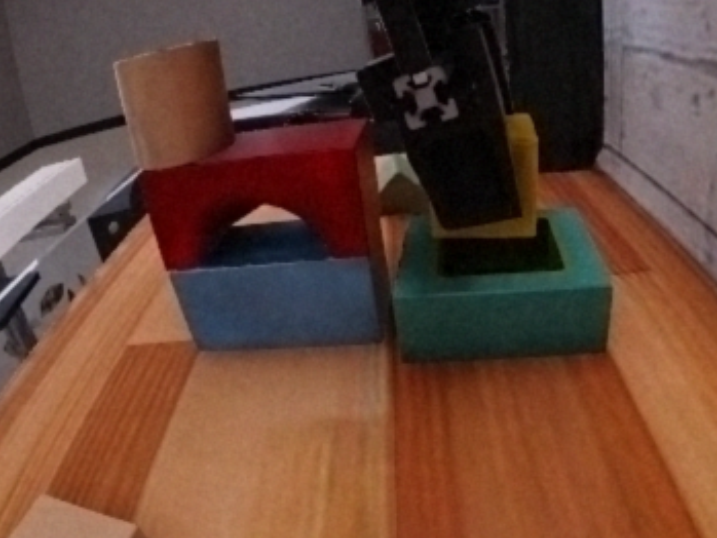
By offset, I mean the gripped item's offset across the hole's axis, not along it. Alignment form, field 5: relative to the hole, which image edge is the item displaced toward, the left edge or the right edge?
Left edge
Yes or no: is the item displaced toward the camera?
No
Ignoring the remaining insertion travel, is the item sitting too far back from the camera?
Yes.
